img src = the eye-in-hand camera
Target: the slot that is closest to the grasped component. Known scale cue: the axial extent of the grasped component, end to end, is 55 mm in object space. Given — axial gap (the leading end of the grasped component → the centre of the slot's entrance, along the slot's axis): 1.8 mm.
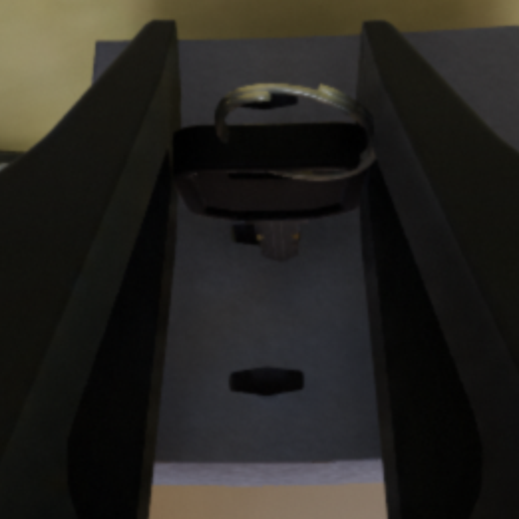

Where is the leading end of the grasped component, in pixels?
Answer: (280, 257)
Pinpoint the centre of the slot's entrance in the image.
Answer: (266, 232)
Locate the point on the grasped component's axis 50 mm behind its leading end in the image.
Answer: (265, 120)
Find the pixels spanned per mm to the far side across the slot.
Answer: 6.4
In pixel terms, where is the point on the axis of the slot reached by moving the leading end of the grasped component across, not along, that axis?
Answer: (265, 228)
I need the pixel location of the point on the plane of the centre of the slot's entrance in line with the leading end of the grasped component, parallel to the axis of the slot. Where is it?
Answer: (280, 261)
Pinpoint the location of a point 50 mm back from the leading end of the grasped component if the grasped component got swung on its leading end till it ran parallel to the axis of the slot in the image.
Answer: (264, 104)
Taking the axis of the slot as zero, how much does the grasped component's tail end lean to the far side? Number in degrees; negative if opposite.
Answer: -2
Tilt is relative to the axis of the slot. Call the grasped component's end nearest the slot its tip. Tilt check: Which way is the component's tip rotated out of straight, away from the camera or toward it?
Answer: The tip is rotated 2° away from the camera.
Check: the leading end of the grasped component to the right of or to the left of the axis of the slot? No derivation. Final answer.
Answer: right
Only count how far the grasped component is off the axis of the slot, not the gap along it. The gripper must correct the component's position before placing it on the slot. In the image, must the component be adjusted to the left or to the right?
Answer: To the left
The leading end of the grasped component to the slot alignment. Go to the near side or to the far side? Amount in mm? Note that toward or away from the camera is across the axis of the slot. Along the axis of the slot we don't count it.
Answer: far side, 5 mm
